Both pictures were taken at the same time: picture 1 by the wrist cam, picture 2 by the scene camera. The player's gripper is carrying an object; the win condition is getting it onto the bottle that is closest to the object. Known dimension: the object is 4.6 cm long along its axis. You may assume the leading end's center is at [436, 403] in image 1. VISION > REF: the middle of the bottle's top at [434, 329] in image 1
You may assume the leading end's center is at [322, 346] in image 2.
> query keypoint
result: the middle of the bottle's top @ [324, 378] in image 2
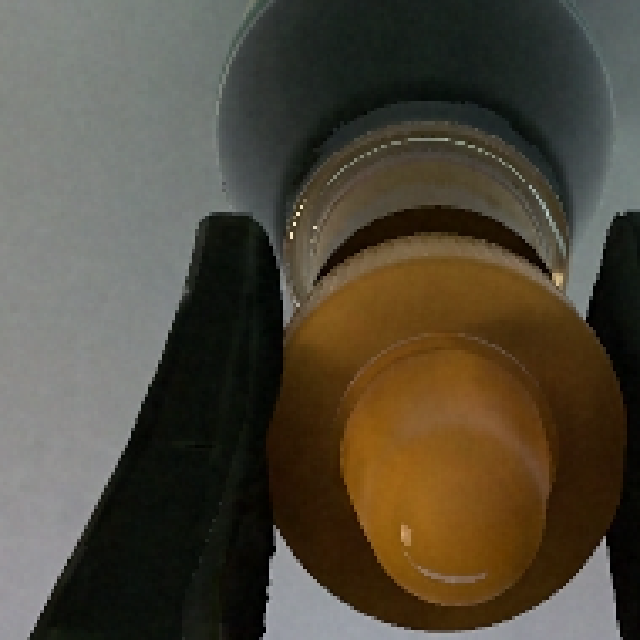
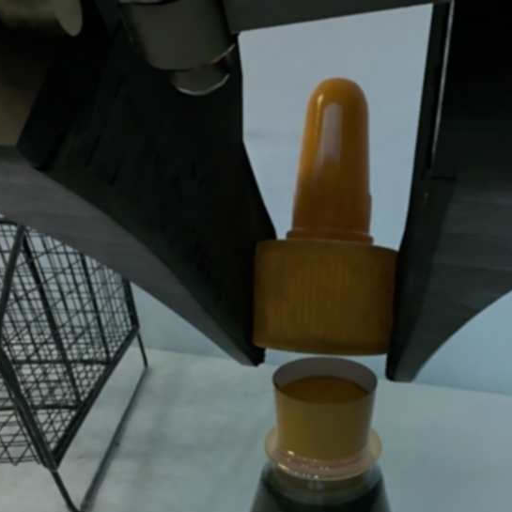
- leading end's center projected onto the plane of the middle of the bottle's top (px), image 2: [321, 384]
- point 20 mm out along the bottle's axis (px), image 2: [327, 290]
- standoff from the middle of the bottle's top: 9.2 mm
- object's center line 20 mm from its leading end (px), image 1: [443, 446]

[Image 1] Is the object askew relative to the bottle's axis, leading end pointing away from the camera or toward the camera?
away
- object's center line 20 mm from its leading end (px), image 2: [329, 244]
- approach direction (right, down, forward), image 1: [-0.02, -0.22, 0.98]
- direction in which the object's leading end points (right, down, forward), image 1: [-0.01, 0.06, 1.00]

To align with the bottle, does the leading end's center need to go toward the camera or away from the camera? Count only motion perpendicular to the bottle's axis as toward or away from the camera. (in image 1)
toward

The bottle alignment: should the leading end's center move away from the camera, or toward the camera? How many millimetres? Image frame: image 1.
toward, 3.2 mm
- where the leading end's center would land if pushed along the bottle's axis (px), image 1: [432, 360]
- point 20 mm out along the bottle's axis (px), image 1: [443, 425]

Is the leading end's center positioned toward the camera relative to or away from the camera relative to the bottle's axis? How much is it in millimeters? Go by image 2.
toward, 3.2 mm

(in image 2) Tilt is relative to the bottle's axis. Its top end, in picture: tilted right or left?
right
